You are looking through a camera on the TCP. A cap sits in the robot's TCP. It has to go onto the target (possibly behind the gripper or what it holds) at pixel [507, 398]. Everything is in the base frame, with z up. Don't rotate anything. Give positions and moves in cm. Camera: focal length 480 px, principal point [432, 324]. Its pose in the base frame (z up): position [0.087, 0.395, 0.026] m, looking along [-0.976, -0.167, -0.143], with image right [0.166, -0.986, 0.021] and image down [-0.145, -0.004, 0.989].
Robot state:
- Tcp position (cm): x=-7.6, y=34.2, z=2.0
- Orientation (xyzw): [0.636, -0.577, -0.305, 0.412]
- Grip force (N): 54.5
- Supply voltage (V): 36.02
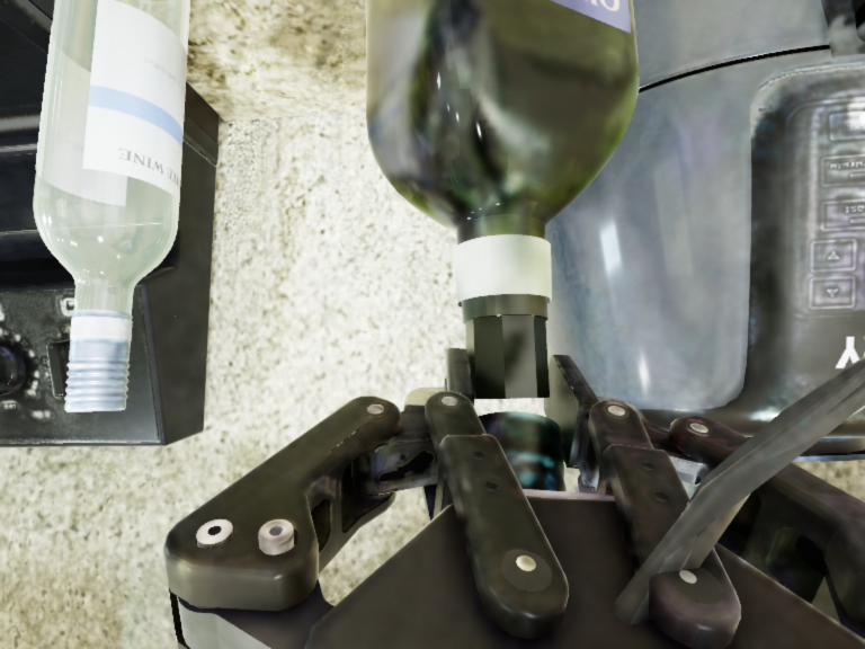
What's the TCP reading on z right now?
2.0 cm
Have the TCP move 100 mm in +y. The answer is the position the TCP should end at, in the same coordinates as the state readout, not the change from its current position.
x=-7.6, y=44.2, z=2.0
